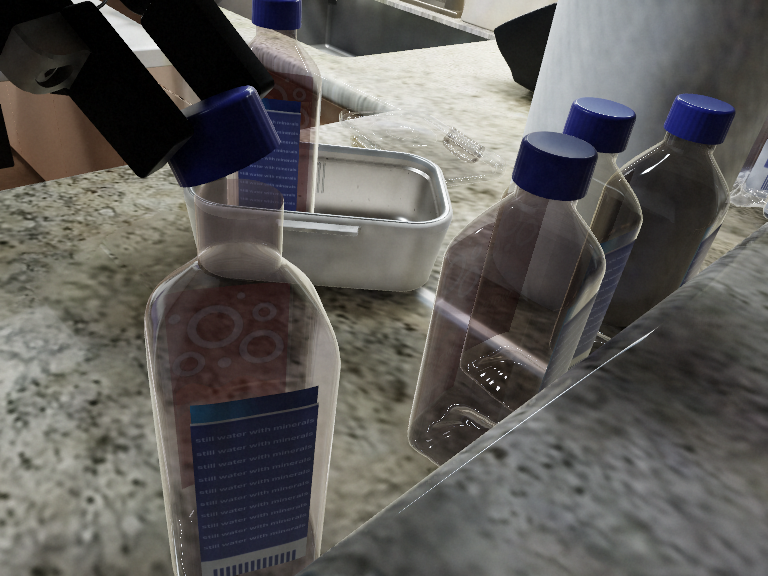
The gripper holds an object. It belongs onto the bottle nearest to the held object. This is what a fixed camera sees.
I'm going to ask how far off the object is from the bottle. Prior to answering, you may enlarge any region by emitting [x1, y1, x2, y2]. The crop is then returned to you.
[100, 20, 320, 240]
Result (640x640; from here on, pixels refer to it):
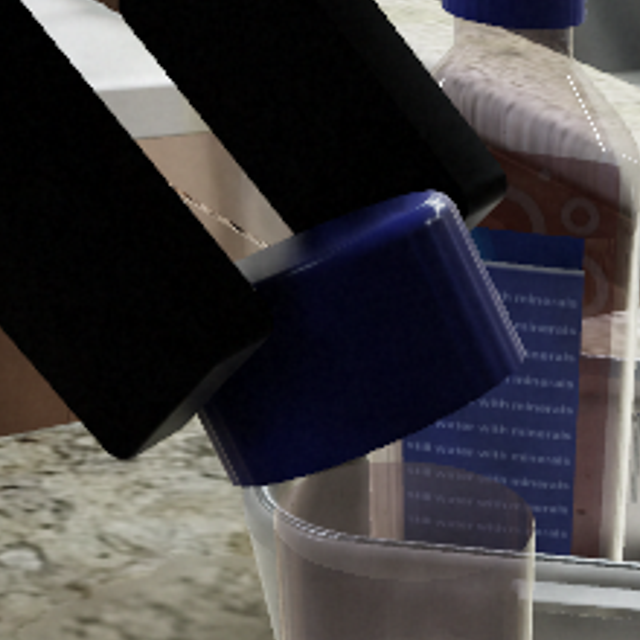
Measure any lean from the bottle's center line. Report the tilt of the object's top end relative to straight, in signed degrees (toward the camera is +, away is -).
-13°
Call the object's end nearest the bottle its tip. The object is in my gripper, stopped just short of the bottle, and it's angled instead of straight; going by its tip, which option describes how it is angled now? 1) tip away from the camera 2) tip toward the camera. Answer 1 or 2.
2
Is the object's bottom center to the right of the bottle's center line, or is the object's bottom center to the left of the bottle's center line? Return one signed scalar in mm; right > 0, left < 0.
-2.4
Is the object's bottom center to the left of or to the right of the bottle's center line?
left
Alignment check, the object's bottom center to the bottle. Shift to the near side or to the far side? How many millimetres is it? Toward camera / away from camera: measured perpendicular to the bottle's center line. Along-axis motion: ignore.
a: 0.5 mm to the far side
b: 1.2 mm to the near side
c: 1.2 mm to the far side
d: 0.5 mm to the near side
b
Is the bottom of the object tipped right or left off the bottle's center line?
right
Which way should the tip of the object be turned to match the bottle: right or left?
Left
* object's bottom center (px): [378, 414]
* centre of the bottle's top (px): [406, 518]
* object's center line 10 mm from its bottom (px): [331, 317]
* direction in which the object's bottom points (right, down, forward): [0.34, 0.83, 0.44]
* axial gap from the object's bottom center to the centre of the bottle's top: 10.6 mm
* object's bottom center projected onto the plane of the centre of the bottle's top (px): [380, 512]
